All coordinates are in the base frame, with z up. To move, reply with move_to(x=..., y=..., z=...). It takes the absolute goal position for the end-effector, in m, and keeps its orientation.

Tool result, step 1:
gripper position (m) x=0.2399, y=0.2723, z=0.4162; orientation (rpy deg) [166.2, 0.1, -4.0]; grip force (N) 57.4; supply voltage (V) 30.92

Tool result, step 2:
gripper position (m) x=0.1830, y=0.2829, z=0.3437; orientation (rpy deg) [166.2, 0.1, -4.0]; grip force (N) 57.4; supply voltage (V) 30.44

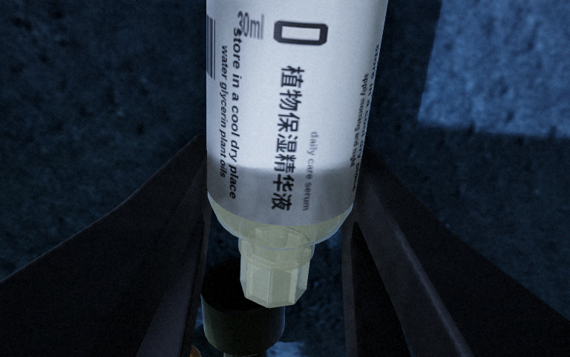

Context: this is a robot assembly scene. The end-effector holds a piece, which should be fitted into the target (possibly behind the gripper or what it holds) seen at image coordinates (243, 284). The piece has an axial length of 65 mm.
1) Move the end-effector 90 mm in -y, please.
move_to(x=0.1830, y=0.1929, z=0.3437)

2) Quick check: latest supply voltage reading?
30.44 V

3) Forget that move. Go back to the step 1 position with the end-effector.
move_to(x=0.2399, y=0.2723, z=0.4162)
